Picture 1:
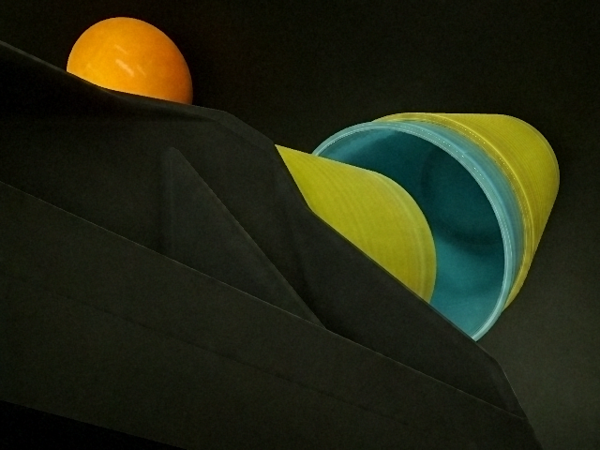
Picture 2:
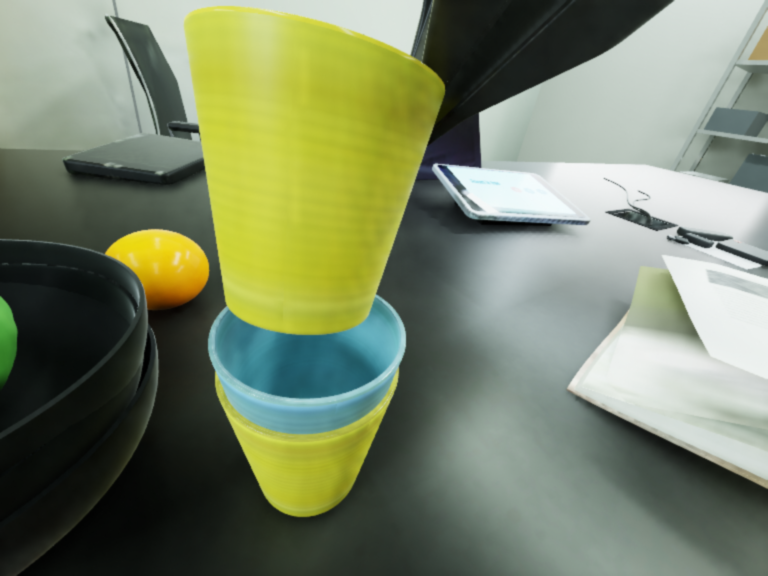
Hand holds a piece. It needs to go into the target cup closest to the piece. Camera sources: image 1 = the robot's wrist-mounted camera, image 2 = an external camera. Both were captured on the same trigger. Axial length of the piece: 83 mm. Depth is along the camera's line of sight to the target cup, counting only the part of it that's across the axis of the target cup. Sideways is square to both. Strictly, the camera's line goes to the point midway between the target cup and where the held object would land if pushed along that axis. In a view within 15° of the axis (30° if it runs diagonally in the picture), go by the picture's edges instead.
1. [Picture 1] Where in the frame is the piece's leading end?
(357, 258)

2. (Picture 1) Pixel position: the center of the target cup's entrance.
(387, 246)

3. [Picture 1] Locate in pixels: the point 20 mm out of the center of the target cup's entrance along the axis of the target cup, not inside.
(354, 267)

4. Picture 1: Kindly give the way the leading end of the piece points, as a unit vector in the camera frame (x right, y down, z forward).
[0.64, -0.07, 0.76]

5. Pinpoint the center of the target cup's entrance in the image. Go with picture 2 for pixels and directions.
(313, 326)

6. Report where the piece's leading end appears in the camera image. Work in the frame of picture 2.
(301, 304)

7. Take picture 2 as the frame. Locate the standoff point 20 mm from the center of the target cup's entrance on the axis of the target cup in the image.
(314, 285)

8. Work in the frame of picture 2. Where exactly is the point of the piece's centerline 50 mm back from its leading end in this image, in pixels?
(315, 174)

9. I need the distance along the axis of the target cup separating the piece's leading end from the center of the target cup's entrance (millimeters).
9.6 mm

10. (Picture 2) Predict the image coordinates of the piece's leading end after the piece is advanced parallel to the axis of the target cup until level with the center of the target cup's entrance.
(301, 322)

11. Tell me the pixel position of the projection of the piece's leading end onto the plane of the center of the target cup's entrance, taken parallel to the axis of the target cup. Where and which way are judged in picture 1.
(372, 248)

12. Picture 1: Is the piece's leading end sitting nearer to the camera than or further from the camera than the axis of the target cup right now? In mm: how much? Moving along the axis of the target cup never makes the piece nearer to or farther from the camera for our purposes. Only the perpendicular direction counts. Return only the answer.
Further, 5.1 mm

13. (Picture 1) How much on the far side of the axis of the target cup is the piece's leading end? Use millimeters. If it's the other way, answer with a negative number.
+5.1

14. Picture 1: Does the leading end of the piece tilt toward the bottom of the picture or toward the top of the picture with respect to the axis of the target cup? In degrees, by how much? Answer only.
Down, 12°

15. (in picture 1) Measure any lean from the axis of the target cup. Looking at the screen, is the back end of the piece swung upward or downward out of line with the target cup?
upward
